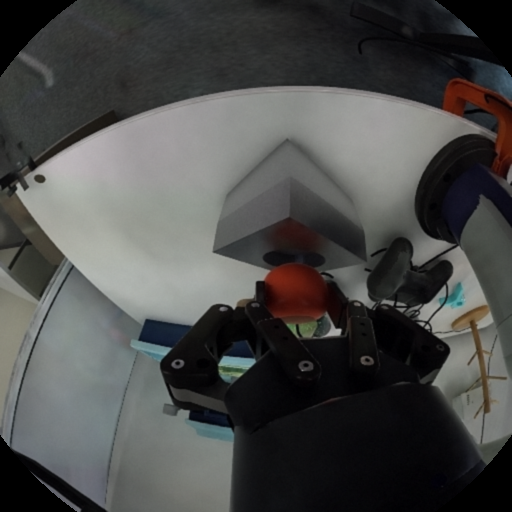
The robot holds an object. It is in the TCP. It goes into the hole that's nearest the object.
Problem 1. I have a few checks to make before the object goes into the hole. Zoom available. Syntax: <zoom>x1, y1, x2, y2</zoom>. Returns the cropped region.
<zoom>230, 200, 360, 330</zoom>
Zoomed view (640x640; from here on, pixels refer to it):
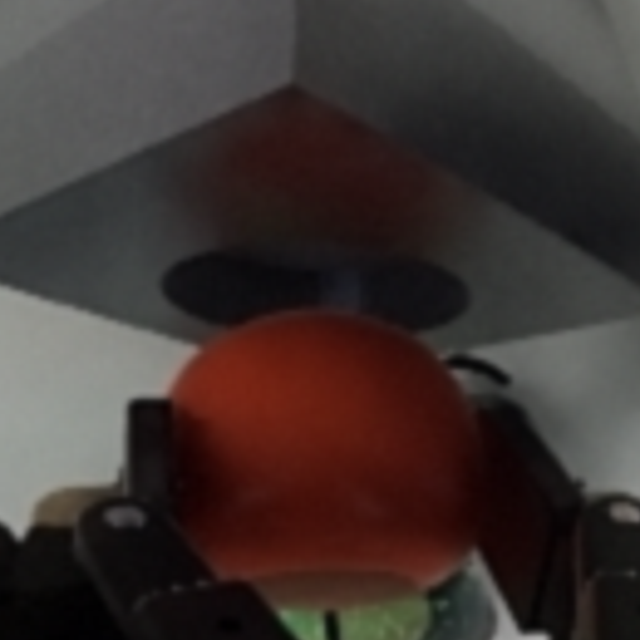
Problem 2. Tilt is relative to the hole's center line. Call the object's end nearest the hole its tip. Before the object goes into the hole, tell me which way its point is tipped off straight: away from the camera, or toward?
Away
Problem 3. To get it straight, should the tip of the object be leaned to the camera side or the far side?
Lean it 11.0° to the camera side.
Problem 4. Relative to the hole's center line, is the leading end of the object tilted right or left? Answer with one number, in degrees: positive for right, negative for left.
-5.3
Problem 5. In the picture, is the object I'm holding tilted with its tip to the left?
Yes
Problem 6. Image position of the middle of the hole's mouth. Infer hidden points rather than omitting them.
(315, 298)
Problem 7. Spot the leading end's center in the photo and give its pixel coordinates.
(309, 348)
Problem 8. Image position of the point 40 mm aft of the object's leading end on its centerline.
(317, 570)
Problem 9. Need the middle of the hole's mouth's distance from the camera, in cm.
19.0 cm
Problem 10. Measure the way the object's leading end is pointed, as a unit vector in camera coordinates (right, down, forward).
[0.03, -0.86, 0.50]
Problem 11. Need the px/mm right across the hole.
5.6
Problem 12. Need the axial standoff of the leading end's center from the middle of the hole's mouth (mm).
9 mm
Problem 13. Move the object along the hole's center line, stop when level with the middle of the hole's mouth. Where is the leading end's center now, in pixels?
(311, 297)
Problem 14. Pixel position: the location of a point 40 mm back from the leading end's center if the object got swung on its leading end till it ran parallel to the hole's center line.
(294, 576)
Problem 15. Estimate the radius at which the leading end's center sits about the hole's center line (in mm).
1 mm
